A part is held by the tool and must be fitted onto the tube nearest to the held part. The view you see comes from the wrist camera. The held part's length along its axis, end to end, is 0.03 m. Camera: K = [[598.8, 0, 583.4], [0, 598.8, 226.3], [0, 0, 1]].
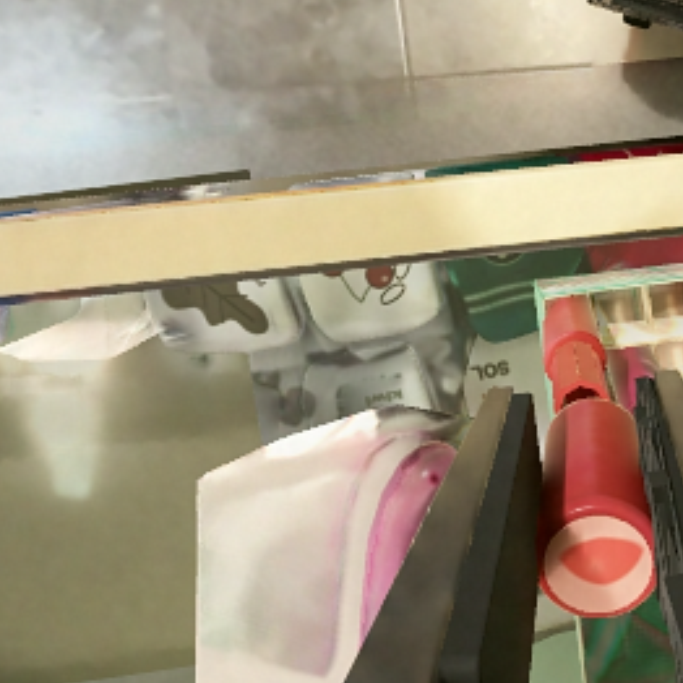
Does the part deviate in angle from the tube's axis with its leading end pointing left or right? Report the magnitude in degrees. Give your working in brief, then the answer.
Leading end at [593, 442]
30 mm back along its center line: [598, 564]
If it were straight, that would be at [614, 561]
The difference has a component of 16.9 px left
At about 7.85 px/mm, that's 16.9 / 7.85 = 2.2 mm
Its rear end leans asin(2.2 / 30) = 4° that way, so its leading end points right
Answer: Right, 4 degrees
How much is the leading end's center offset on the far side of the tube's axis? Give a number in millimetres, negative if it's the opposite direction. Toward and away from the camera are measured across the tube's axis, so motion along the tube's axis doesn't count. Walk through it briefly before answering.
Leading end at [593, 442], tube at [582, 407]
Gap along the axis ≈ 26.4 mm
Pushed straight on, it lands at [582, 381]
Its miss has a component of 25.1 px toward the camera
Scale that way ≈ 4.26 px/mm
Offset = 25.1 / 4.26 = 5.9 mm
Answer: -5.9
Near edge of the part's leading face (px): [586, 397]
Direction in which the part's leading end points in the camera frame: [0.00, -0.16, 0.99]
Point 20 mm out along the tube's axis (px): [590, 454]
